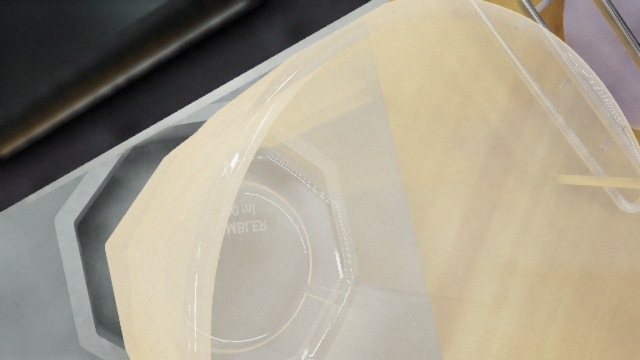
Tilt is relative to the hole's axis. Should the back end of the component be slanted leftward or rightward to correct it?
It should be slanted leftward.

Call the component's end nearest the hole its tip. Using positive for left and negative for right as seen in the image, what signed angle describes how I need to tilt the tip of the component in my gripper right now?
-10°

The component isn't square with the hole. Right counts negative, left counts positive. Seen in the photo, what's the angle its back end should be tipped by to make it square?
10°

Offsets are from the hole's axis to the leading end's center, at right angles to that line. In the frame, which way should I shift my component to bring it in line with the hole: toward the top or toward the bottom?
top

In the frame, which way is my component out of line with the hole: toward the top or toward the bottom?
bottom

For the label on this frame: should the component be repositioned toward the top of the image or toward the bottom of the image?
Top

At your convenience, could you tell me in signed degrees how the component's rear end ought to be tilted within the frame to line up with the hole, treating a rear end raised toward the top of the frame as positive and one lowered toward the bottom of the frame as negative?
+2°

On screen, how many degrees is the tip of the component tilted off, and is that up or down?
2°, up

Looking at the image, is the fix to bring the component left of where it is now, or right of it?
The fix is to bring it left.
